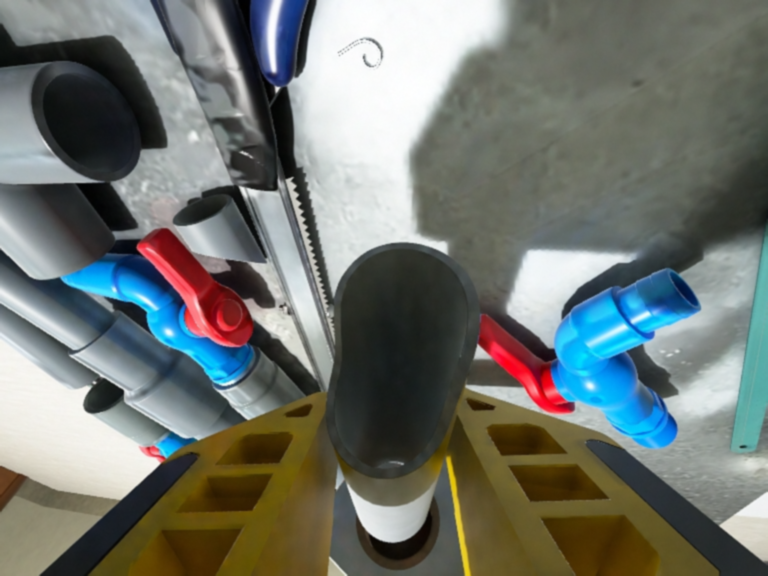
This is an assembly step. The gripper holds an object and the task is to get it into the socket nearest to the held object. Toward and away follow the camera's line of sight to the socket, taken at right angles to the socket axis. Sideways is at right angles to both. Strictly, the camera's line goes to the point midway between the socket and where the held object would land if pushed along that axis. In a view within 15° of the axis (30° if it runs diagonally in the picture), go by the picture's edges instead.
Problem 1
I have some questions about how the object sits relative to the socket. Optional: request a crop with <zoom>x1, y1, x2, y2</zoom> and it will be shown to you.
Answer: <zoom>220, 246, 550, 576</zoom>
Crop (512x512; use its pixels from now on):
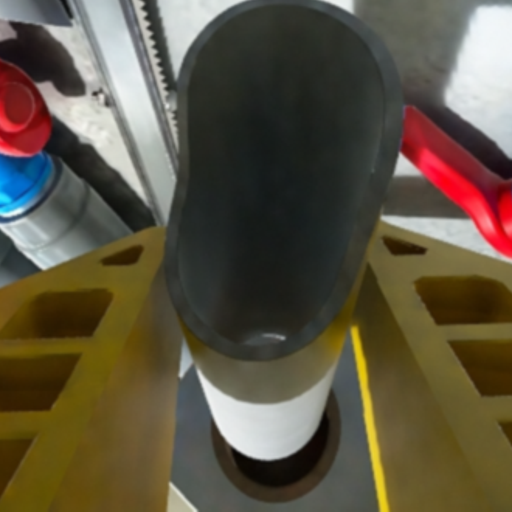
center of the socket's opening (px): (275, 420)
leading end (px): (267, 390)
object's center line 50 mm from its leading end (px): (265, 315)
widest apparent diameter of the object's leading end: 131 px
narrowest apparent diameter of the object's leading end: 115 px
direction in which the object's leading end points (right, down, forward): [0.02, 0.69, 0.73]
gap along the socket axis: 21.3 mm
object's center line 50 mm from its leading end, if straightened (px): (232, 295)
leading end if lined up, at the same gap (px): (264, 394)
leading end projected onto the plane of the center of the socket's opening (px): (277, 417)
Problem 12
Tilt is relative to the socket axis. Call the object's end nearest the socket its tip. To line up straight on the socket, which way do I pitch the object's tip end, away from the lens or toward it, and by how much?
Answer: Toward the lens, 6°
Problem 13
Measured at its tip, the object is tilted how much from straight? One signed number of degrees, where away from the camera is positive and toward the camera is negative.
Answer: +6°
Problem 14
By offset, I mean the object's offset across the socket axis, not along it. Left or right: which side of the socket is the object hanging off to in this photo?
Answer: right
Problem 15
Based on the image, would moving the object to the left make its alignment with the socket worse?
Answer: No
